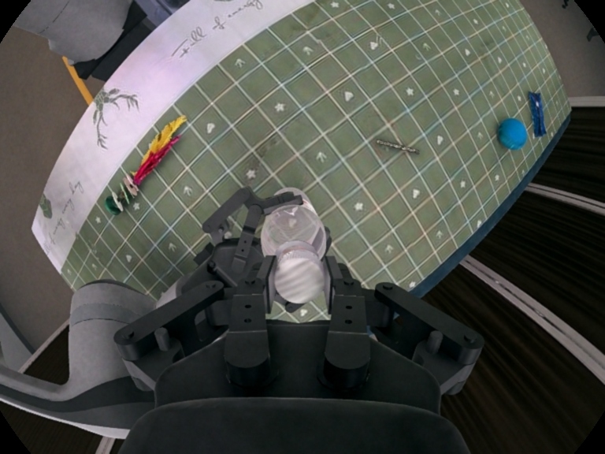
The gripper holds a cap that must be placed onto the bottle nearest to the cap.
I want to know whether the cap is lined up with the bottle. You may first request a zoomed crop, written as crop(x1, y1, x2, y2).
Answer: crop(250, 200, 350, 300)
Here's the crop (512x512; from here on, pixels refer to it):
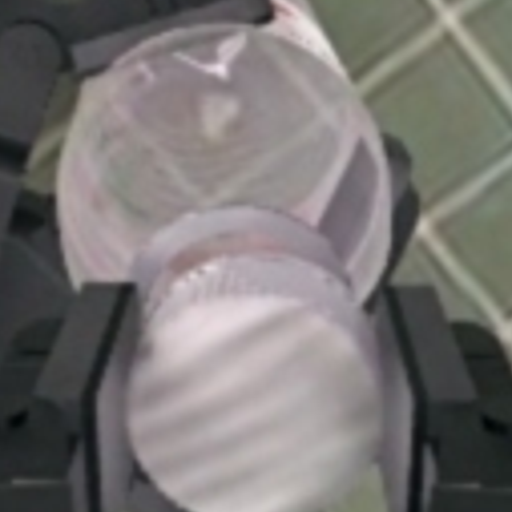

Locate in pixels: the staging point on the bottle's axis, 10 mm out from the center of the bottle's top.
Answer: (241, 350)

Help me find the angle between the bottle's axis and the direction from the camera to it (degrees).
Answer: 24.5

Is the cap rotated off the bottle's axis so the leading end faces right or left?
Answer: Right

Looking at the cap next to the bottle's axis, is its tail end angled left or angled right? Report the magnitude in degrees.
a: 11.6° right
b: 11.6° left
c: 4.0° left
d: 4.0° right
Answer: c

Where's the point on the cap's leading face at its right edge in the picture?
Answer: (378, 353)

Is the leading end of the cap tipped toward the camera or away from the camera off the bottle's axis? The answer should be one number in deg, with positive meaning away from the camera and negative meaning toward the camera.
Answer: 5.8

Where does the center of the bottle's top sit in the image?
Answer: (237, 319)

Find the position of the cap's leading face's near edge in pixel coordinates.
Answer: (243, 251)

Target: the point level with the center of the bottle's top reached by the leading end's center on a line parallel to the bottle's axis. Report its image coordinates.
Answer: (250, 320)

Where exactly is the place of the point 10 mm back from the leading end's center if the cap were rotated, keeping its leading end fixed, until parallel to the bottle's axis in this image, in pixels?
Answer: (263, 404)

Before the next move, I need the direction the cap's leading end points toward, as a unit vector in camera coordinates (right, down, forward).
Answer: [0.01, -0.19, 0.98]

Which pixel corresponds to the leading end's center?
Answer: (257, 367)
